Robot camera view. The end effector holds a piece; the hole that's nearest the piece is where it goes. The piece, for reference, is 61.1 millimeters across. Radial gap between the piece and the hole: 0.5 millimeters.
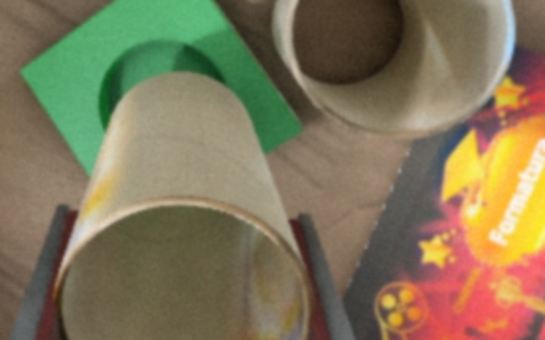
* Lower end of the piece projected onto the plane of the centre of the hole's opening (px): (186, 130)

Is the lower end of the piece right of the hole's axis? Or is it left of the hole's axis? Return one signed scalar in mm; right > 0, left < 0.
11.2

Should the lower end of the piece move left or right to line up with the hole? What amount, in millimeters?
11.2 mm left
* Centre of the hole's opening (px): (162, 106)
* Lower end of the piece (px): (180, 141)
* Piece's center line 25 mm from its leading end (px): (180, 170)

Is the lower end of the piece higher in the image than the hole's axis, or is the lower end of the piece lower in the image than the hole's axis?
Lower
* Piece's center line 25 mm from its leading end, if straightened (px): (170, 158)

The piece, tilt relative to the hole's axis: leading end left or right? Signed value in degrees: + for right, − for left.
-8

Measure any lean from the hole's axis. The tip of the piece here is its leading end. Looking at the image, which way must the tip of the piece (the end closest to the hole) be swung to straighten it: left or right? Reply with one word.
right

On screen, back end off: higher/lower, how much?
Lower, 10°

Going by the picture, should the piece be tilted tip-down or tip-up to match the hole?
tip-down
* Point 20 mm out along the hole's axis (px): (154, 114)
